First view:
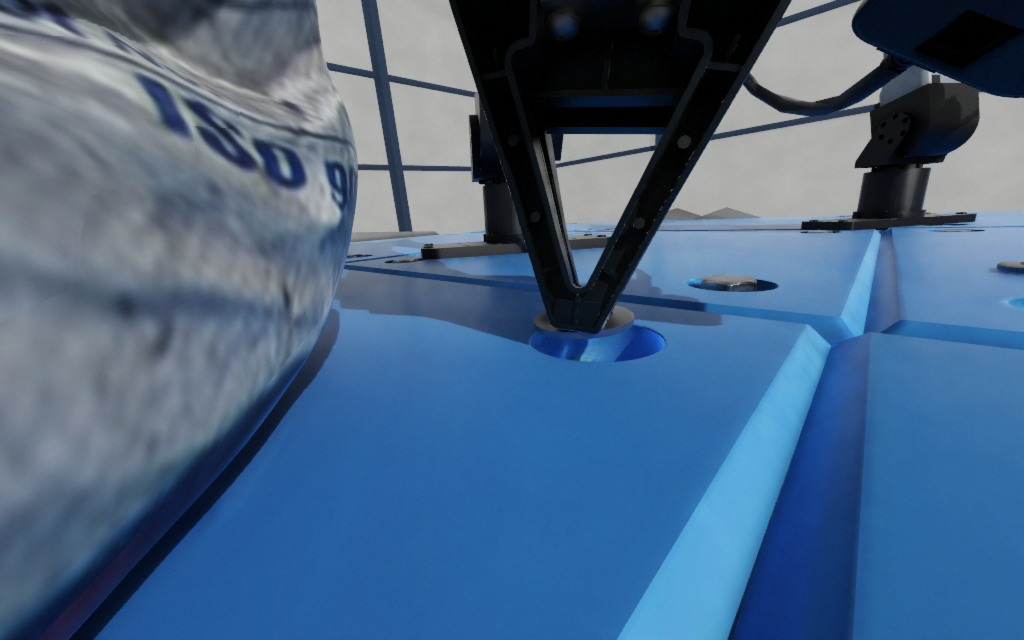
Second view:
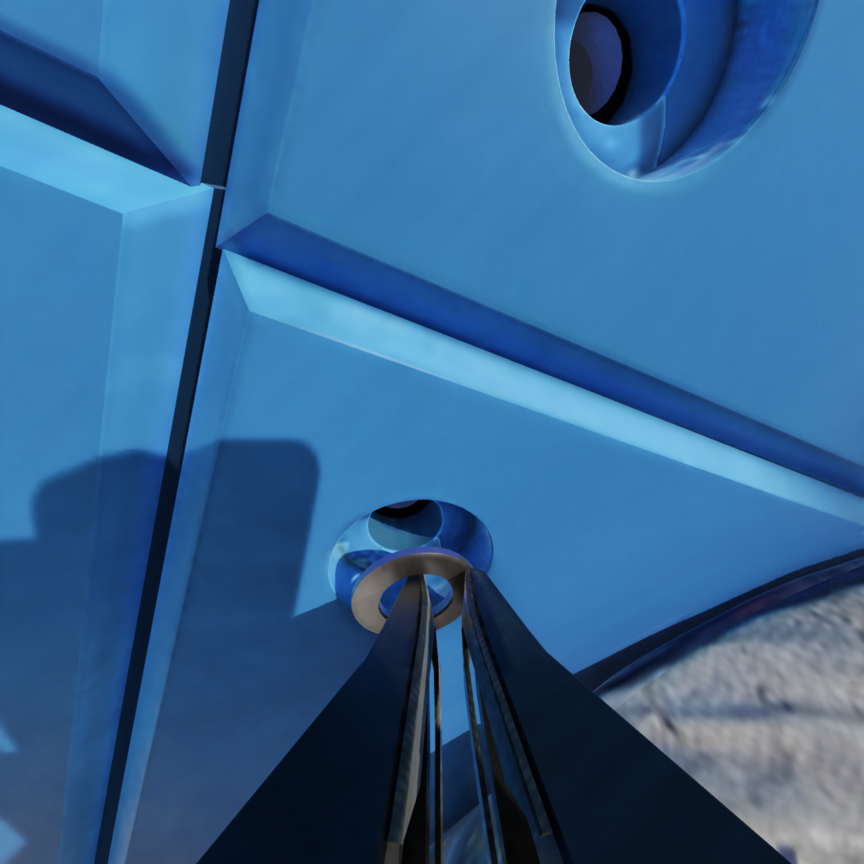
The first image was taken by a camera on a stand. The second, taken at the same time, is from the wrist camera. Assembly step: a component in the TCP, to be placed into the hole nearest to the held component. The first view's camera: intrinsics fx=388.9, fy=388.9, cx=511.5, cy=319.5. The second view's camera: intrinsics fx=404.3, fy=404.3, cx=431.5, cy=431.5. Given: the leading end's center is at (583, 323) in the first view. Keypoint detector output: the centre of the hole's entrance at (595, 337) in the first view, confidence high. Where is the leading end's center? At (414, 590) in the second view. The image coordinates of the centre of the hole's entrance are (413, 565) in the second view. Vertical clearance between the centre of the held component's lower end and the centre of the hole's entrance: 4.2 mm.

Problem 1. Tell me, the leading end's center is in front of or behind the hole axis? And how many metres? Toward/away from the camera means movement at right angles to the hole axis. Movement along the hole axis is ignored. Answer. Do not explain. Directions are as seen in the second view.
Behind, 0.004 m
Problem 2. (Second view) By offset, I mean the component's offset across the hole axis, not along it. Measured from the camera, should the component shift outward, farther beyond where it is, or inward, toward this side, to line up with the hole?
Inward
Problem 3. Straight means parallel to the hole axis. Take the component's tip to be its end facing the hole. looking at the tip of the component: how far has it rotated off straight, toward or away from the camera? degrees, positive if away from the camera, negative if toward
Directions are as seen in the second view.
-3°
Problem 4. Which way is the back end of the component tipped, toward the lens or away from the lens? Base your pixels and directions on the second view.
Away from the lens
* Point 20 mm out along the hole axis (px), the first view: (595, 272)
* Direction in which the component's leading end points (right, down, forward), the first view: [0.11, 0.96, 0.26]
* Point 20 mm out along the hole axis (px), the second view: (427, 641)
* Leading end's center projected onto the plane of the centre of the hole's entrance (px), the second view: (412, 576)
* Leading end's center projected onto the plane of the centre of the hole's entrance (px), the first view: (583, 336)
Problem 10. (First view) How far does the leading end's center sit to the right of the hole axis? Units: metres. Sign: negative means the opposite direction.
-0.004
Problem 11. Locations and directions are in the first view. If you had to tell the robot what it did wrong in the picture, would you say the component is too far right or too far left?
I'd say it's too far left.
